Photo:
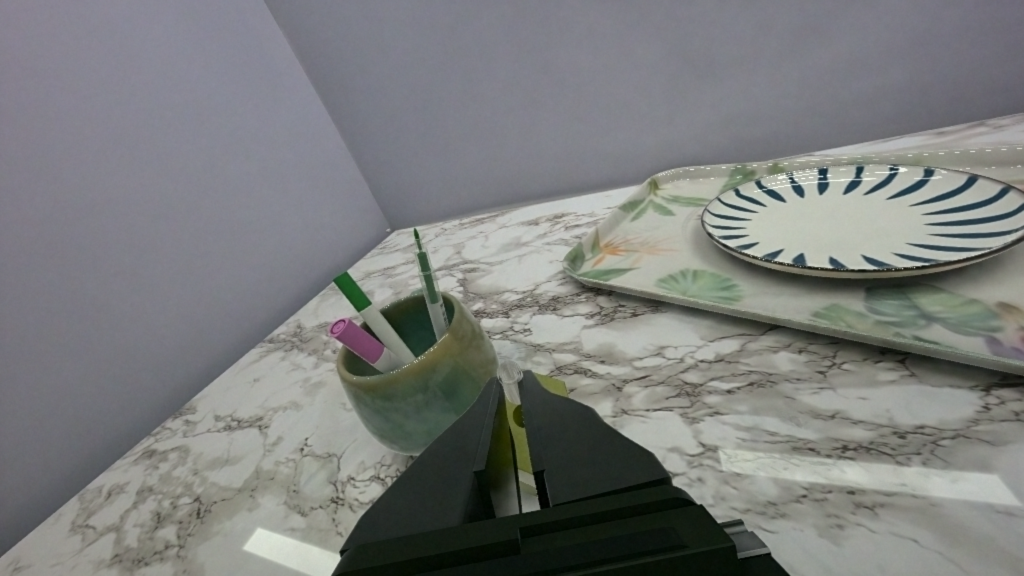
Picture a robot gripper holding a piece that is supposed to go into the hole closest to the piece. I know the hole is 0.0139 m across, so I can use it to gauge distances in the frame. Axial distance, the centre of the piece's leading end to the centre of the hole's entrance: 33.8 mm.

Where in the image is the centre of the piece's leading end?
(517, 392)
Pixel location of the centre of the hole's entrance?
(525, 415)
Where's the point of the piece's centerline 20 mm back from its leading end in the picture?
(513, 384)
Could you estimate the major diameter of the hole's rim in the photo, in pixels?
26 px
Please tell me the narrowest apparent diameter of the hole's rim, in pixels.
25 px
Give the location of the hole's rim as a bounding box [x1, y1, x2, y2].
[512, 402, 537, 428]
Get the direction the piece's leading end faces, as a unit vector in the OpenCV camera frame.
[0.09, 0.47, 0.88]
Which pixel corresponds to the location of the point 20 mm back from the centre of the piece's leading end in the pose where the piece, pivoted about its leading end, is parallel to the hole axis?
(511, 373)
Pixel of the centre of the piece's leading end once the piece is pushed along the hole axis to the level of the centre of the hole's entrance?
(525, 418)
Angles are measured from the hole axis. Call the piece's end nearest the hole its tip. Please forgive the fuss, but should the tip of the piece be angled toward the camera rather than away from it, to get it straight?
Yes
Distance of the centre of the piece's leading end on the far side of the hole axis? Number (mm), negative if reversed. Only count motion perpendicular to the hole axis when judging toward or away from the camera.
-1.7
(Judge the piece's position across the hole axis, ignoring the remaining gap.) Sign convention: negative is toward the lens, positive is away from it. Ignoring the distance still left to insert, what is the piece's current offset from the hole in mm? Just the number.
-1.7
